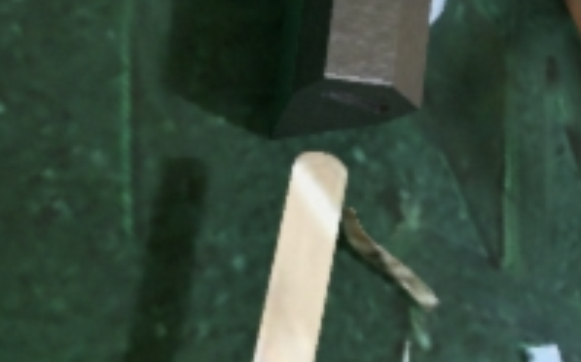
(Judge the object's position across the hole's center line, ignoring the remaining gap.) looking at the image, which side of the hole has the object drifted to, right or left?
left
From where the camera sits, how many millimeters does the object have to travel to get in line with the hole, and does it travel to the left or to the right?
4.4 mm, to the right
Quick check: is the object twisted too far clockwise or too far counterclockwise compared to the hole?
counterclockwise
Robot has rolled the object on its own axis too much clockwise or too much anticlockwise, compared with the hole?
anticlockwise
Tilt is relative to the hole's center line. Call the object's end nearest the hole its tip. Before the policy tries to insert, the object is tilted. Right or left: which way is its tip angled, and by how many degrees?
Right, 5 degrees
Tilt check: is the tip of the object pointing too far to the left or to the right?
right
